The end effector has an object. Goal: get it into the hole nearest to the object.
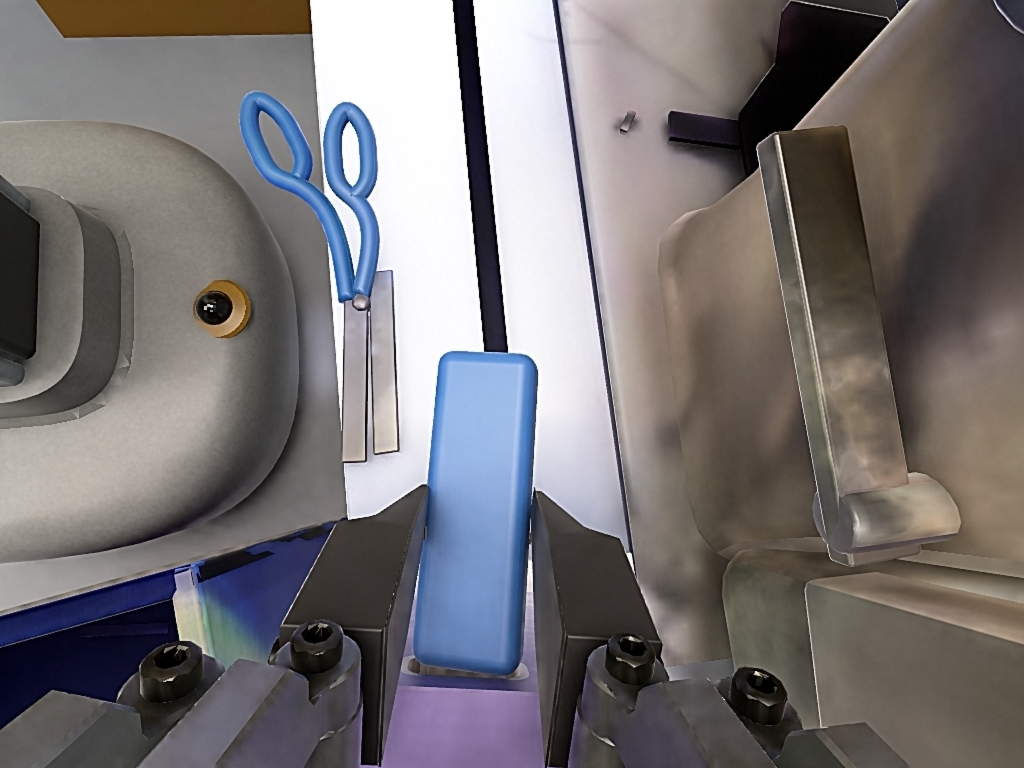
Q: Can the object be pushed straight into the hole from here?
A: Not yet. Roll the object 14 deg counterclockwise, as seen from its rear end. Move the object 1 mm left and 2 mm to the far side. Then slide it straight in.
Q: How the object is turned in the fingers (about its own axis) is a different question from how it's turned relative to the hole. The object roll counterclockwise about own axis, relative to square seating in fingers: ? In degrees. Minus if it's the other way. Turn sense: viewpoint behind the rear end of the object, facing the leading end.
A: -13
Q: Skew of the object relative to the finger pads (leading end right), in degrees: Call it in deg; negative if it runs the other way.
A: 0
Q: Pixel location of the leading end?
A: (467,668)
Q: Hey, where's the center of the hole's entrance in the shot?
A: (464,667)
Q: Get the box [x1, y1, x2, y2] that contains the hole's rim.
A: [407, 656, 519, 678]
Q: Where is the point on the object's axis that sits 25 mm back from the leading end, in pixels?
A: (476,544)
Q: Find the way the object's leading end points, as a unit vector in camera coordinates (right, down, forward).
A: [-0.07, 0.98, -0.20]
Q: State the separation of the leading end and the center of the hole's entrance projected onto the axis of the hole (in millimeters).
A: 0
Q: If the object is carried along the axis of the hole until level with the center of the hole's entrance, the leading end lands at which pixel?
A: (467,670)
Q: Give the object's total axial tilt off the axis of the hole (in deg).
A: 1
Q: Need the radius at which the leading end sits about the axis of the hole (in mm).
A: 2
